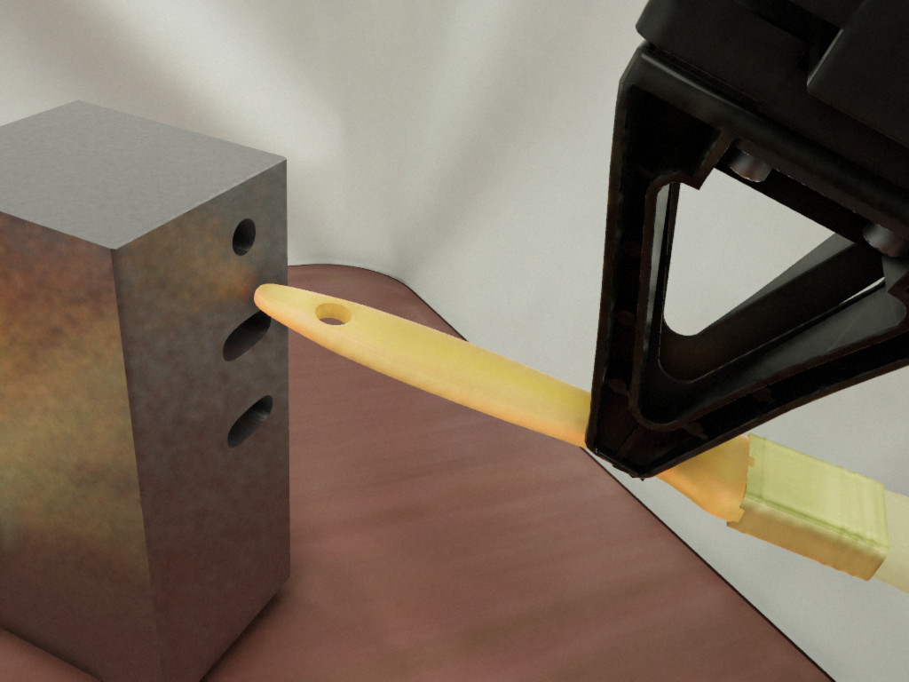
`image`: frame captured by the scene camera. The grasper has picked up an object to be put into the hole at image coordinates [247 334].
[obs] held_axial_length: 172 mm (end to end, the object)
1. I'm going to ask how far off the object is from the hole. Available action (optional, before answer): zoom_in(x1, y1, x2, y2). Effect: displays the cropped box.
zoom_in(190, 150, 580, 540)
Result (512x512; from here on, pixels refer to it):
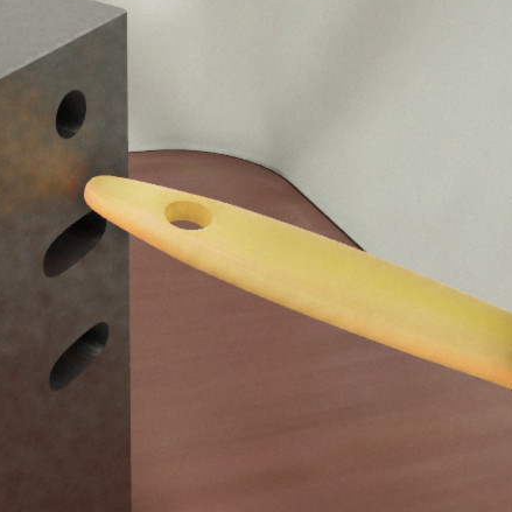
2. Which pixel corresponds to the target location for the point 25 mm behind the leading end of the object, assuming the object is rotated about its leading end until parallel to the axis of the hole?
(224, 233)
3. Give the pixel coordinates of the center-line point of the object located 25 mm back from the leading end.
(232, 242)
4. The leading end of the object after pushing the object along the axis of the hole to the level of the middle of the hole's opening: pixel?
(77, 183)
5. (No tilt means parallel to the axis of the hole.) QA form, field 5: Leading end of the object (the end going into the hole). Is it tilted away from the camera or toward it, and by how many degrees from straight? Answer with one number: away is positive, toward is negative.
-12°
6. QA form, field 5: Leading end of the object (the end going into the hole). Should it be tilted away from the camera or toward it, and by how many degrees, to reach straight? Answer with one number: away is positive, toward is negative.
12°
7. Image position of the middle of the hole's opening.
(75, 242)
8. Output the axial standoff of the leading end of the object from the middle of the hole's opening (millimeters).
1.8
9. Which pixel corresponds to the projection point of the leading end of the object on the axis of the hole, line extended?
(85, 245)
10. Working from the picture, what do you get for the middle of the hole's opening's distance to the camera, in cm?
20.4 cm
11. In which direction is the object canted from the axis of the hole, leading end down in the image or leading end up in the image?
up
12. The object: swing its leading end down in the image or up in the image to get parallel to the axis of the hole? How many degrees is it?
2° down
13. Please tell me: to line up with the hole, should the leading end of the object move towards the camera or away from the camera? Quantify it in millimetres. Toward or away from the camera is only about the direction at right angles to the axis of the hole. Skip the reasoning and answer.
5.6 mm away
